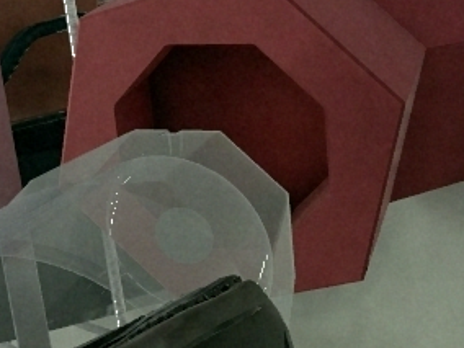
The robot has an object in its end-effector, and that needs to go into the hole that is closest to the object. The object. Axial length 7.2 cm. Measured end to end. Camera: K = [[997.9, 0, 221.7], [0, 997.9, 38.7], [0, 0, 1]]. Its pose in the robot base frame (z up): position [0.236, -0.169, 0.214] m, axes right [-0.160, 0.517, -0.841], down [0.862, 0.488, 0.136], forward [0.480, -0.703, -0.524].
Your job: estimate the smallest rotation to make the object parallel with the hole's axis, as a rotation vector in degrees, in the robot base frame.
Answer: [0, 0, 0]

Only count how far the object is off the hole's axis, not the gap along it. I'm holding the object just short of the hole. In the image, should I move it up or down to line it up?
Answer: up

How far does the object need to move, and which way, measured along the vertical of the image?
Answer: 5.2 mm toward the top

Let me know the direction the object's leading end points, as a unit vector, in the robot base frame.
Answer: [0.18, -0.63, -0.76]

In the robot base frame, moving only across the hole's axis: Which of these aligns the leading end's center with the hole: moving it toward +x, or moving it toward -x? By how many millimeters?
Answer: 4.4 mm -x

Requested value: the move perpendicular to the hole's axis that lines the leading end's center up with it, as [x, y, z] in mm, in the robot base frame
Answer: [-4.4, -3.5, 1.9]

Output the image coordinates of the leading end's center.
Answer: (188, 230)

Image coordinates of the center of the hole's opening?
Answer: (219, 149)

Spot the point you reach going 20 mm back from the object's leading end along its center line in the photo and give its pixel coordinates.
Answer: (155, 275)

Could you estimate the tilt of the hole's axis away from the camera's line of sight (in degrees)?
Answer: 28

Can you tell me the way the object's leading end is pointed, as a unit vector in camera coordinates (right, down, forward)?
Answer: [0.28, -0.26, 0.92]

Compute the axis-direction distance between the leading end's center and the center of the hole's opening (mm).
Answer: 31.7

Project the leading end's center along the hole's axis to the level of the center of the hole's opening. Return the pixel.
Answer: (230, 171)

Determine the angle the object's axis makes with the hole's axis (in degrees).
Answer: 1
